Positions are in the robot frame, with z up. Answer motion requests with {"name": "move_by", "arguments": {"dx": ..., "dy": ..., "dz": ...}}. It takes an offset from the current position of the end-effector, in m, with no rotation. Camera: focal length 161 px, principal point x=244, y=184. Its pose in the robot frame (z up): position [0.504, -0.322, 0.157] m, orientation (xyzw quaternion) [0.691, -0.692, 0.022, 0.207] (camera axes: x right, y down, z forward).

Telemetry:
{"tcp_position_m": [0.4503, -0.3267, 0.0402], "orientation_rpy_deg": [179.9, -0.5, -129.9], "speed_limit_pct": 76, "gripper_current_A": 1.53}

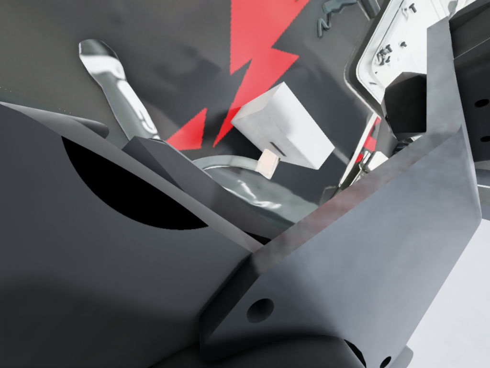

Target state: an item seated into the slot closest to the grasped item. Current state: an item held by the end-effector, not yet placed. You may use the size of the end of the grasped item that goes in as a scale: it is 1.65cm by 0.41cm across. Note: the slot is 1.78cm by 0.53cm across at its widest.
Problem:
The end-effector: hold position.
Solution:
{"name": "move_by", "arguments": {"dx": 0.0000, "dy": 0.0000, "dz": 0.0000}}
